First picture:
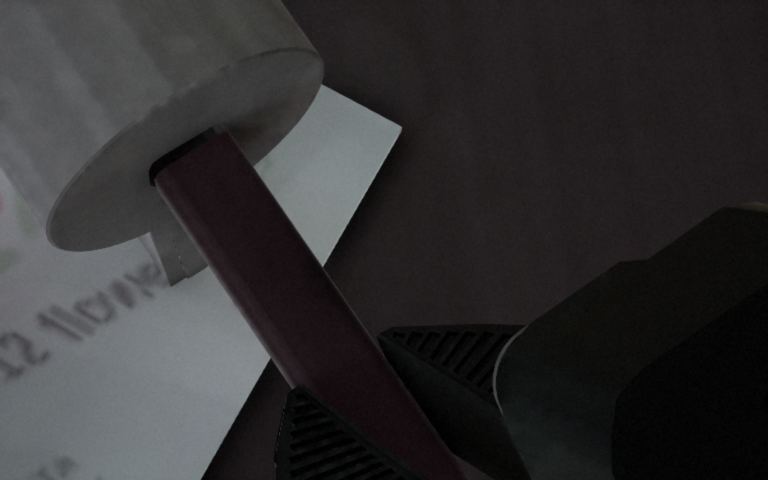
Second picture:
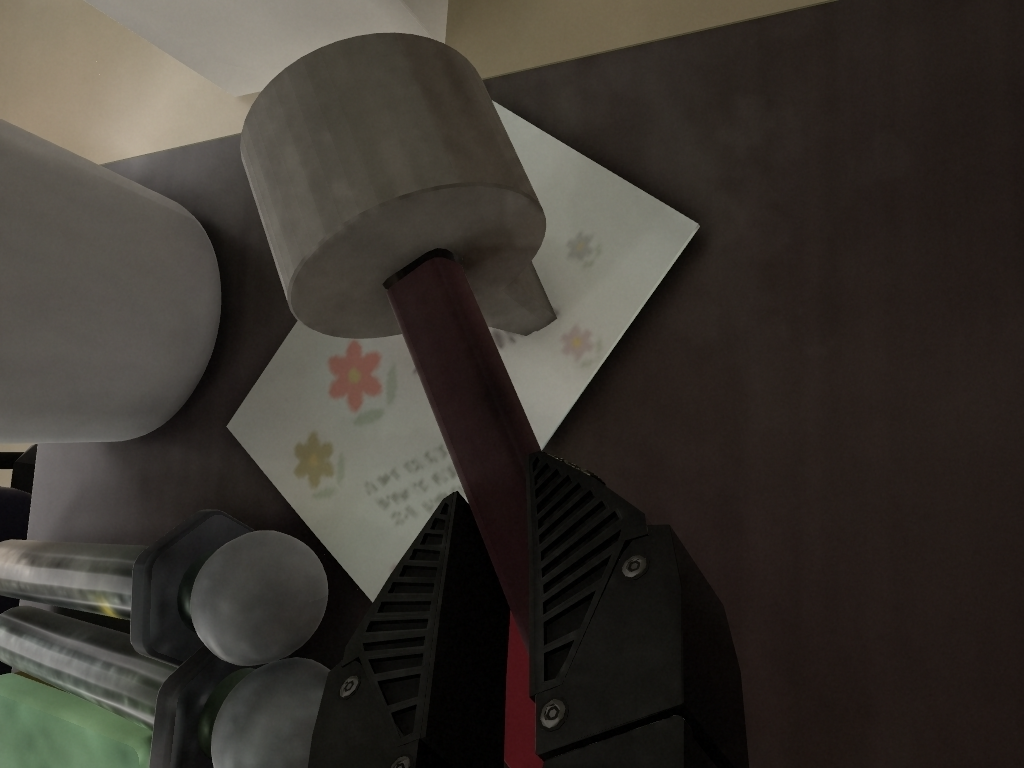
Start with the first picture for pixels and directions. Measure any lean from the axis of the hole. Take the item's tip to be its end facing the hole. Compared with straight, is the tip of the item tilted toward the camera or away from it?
The tip is tilted 2° toward the camera.

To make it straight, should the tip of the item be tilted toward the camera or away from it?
The tip should be tilted 2° away from the camera.

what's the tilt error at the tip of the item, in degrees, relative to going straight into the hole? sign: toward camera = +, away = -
+2°
